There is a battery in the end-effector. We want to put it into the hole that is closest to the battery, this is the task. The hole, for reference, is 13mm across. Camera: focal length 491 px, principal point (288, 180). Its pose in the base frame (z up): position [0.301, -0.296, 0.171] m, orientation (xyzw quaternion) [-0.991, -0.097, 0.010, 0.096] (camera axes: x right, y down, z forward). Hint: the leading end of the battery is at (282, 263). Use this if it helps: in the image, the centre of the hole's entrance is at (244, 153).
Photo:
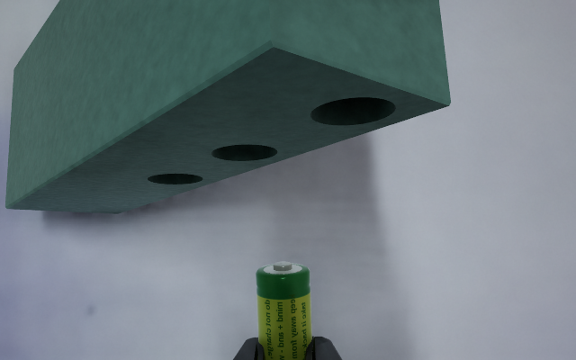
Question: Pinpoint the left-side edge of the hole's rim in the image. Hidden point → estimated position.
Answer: (211, 154)
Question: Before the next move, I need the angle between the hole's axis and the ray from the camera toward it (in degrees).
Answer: 76
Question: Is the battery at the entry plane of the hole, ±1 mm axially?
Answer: No
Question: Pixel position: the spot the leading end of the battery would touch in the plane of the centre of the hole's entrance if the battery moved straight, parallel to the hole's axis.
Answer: (277, 151)
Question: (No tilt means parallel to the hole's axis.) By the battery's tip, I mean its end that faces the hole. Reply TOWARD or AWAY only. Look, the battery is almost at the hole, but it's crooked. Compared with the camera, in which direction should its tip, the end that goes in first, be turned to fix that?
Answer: AWAY
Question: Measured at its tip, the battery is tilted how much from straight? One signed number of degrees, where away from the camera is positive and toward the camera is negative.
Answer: -15°
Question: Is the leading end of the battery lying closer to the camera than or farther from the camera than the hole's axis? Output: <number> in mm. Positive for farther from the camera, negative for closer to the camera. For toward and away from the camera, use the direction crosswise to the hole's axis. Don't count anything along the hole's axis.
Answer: 0
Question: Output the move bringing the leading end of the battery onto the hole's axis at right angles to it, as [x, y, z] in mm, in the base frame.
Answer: [-6.3, -1.6, -0.1]
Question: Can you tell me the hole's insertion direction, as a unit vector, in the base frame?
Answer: [-0.24, 0.97, 0.00]
